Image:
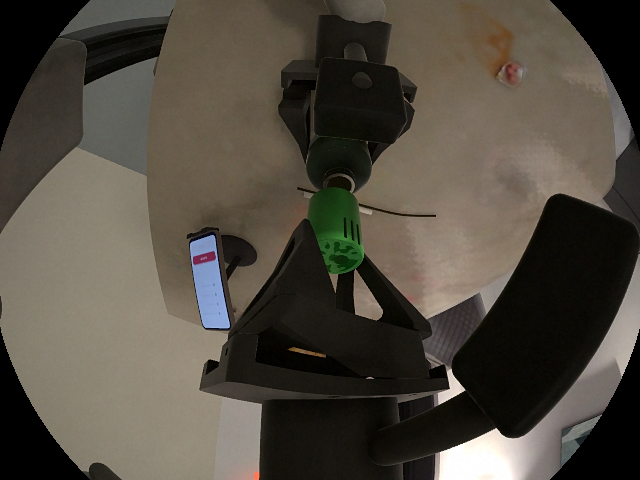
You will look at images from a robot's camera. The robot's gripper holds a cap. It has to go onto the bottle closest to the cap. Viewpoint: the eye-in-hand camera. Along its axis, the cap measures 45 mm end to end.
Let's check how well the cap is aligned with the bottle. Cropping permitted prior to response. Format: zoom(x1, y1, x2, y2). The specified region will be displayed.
zoom(280, 140, 410, 270)
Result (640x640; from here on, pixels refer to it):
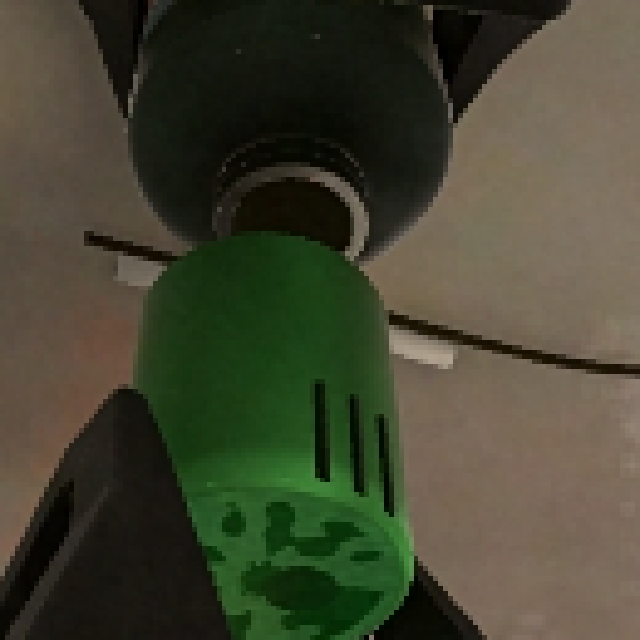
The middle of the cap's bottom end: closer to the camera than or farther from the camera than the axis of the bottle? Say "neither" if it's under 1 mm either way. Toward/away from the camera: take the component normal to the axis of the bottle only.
closer
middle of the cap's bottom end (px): (263, 332)
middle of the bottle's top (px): (291, 231)
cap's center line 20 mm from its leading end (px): (262, 430)
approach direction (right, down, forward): [0.05, -0.76, 0.65]
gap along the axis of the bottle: 27.6 mm
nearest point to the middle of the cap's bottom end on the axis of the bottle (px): (293, 341)
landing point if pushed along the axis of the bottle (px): (264, 222)
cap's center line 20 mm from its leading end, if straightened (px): (261, 430)
